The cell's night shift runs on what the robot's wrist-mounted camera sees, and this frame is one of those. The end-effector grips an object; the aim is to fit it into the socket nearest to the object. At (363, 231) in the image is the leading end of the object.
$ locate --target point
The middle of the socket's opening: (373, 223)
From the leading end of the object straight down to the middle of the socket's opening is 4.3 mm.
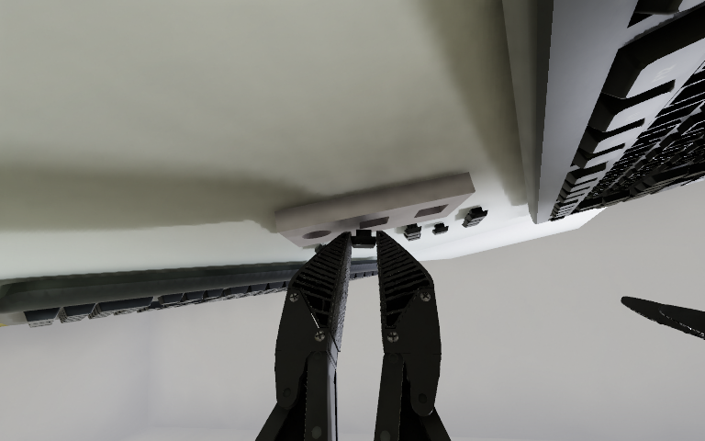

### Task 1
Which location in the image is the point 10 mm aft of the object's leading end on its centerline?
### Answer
(363, 246)
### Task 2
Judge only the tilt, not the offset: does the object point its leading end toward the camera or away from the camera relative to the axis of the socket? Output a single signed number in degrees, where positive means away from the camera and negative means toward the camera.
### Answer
4
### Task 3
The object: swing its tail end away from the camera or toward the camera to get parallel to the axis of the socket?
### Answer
Away
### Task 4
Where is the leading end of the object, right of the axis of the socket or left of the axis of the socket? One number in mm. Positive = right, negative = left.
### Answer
-7.9
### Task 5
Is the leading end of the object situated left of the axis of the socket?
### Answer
Yes
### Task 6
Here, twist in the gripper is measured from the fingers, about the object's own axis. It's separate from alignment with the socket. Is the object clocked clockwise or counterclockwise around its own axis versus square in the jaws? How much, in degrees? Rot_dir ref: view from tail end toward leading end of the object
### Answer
6° clockwise
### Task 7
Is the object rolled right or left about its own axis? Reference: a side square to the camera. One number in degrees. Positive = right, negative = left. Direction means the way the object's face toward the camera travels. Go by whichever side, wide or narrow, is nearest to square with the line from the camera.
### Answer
1
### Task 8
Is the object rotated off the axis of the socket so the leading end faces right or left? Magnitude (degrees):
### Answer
13° right
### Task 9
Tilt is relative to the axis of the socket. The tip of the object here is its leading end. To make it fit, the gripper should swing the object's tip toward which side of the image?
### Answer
Left
